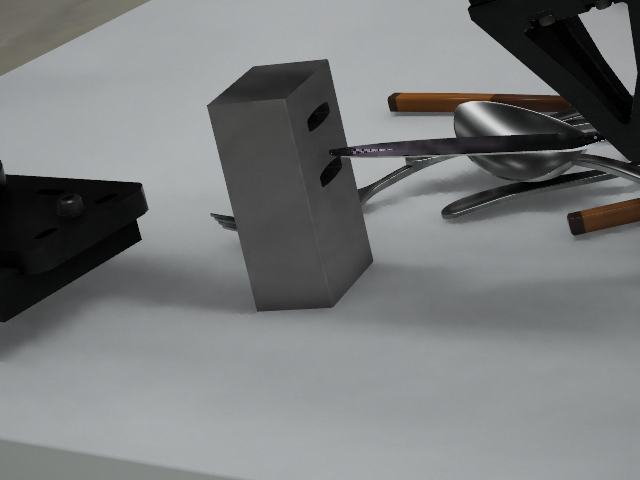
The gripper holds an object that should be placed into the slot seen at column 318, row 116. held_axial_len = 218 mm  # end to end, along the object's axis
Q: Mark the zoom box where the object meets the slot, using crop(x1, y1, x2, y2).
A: crop(260, 40, 460, 240)
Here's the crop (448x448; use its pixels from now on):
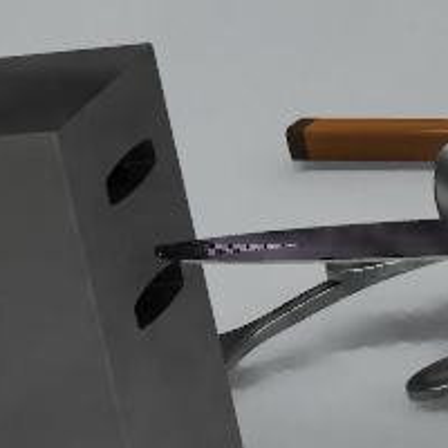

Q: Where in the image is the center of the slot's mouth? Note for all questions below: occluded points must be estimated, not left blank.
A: (131, 171)

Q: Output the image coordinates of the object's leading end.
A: (153, 250)

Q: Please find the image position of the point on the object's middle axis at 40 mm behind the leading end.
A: (379, 242)

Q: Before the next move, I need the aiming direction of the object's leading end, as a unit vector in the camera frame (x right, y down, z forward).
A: [-0.92, 0.02, 0.38]

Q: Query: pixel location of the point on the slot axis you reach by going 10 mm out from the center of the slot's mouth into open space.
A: (185, 166)

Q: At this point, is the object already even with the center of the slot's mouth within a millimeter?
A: No

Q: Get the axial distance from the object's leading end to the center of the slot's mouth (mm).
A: 5.6 mm

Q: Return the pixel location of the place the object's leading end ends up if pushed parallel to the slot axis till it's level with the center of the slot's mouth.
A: (122, 253)

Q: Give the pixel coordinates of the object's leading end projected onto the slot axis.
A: (161, 168)

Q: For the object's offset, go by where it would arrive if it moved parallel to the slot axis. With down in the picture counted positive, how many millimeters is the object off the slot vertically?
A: 13.5 mm

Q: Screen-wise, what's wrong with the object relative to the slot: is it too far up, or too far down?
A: It's too far down on the screen.

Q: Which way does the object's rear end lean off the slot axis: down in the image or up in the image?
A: Down

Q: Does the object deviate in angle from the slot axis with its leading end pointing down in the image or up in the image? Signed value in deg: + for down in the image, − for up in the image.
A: -2

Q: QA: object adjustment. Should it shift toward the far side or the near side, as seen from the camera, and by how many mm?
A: Far side, 6.1 mm

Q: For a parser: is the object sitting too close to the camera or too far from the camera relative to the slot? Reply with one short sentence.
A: It is too close to the camera.
